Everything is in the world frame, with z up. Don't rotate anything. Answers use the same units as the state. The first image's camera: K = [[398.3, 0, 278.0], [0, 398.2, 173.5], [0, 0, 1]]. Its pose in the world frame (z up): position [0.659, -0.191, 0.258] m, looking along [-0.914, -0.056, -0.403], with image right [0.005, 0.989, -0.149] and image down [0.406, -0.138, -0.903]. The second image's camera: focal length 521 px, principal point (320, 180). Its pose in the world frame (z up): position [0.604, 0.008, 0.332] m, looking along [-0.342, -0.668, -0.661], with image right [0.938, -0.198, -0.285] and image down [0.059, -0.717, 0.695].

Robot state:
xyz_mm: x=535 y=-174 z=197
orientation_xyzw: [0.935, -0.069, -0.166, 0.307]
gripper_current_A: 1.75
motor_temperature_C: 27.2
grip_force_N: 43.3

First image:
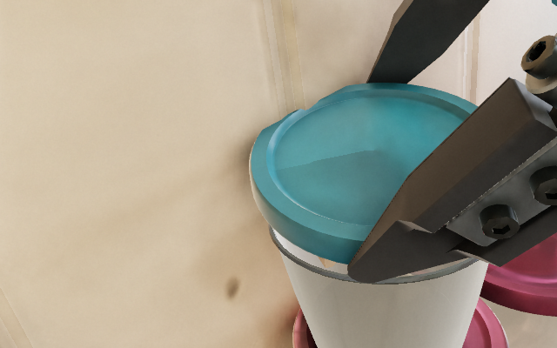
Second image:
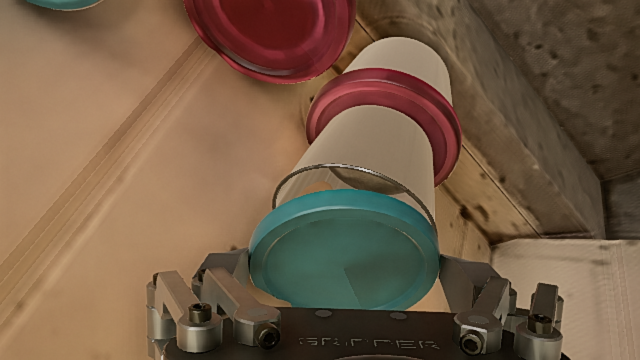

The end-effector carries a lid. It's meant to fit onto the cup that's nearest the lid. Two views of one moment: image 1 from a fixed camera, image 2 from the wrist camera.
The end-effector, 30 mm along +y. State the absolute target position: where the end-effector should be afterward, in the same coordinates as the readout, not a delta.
x=535 y=-144 z=197
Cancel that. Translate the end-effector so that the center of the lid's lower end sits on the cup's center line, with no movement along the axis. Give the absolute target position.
x=535 y=-174 z=197
